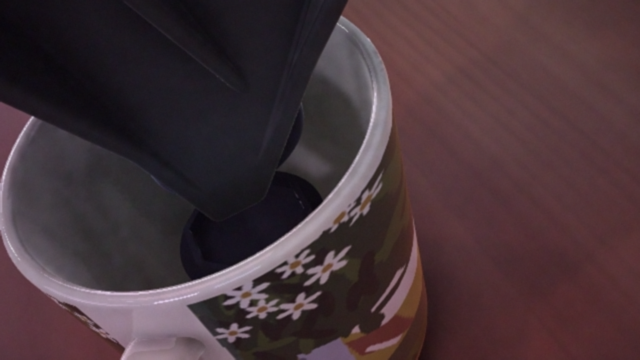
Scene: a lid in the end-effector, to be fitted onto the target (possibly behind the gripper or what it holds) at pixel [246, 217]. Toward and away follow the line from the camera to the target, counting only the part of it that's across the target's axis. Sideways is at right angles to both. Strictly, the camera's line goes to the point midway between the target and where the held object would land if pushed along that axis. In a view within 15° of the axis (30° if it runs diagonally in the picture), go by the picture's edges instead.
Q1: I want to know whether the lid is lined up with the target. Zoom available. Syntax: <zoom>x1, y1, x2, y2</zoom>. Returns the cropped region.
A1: <zoom>90, 30, 420, 360</zoom>
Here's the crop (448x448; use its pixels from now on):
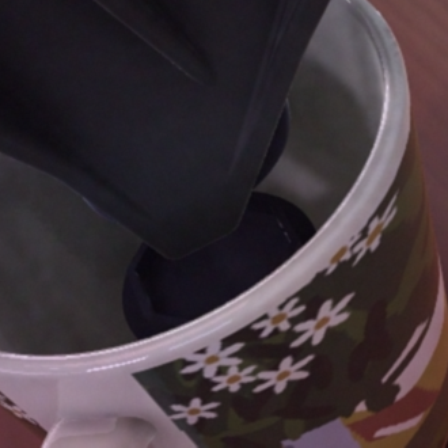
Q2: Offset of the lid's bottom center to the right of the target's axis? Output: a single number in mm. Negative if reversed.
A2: 4.7
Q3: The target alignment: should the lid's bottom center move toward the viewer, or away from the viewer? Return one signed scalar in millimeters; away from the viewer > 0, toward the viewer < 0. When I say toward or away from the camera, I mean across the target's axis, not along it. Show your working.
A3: Bottom at [182, 141], target at [211, 254]
Gap along the axis ≈ 18.2 mm
Pushed straight on, it lands at [220, 212]
Its miss has a component of 32.7 px away from the viewer
Scale that way ≈ 4.2 px/mm
Offset = 32.7 / 4.2 = 7.8 mm
Answer: -7.8
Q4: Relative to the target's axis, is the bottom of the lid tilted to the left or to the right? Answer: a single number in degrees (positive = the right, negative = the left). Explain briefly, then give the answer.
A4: Bottom at [182, 141]
10 mm back along its center line: [160, 96]
If it were straight, that would be at [159, 96]
The difference has a component of 1.6 px to the right
At about 6.56 px/mm, that's 1.6 / 6.56 = 0.2 mm
Its top leans asin(0.2 / 10) = 1° that way, so its bottom points to the left
Answer: -1
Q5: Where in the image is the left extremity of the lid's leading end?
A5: [80, 193]
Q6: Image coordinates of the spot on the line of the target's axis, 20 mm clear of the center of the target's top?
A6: [167, 176]
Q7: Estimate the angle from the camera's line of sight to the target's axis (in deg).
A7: 43
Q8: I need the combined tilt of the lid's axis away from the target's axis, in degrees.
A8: 2
